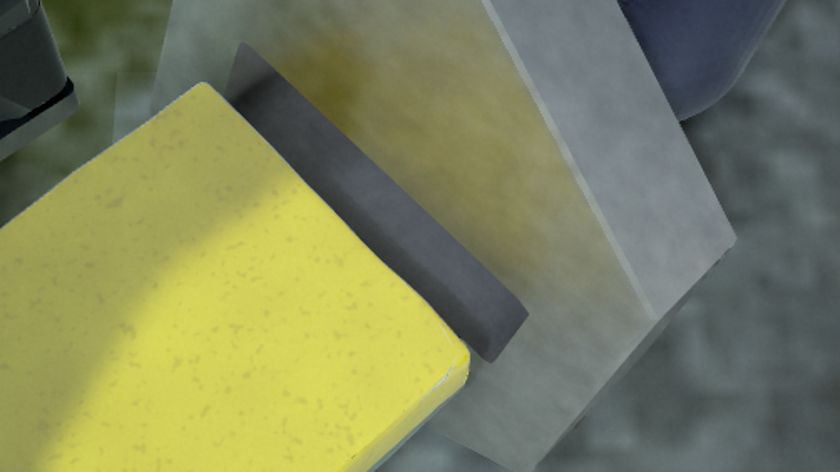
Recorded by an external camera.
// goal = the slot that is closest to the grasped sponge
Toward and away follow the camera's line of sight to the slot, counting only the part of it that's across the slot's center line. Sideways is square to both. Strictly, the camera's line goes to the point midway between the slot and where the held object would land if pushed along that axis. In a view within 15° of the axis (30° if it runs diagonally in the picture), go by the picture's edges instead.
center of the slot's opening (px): [366, 202]
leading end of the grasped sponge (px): [336, 228]
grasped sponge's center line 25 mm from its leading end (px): [227, 317]
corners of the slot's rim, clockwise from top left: [240, 37], [532, 310], [492, 367], [220, 107]
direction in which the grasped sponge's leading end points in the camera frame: [0.72, -0.60, 0.34]
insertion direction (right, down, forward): [0.63, -0.49, 0.60]
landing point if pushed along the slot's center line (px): [364, 207]
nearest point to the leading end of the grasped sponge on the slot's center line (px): [339, 223]
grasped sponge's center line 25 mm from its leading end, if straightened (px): [235, 305]
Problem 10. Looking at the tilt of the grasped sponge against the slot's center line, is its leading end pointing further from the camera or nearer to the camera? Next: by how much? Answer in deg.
17° nearer
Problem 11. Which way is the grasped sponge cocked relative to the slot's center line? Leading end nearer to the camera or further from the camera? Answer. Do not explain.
nearer
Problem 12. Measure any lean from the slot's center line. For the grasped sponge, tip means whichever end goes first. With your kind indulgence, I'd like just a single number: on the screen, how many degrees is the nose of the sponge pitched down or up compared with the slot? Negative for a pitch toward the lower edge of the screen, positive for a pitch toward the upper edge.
+2°
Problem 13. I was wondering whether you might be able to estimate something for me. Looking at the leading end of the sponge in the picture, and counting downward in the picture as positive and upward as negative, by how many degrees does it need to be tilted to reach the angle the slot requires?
+2°
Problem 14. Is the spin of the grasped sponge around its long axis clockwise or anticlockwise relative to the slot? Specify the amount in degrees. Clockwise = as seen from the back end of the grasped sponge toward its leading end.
4° anticlockwise
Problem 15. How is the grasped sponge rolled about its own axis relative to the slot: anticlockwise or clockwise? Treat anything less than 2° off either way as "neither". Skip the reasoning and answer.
anticlockwise
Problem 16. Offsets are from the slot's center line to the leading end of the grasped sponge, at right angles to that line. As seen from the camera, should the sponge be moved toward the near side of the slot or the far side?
near
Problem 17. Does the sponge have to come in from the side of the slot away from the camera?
Yes
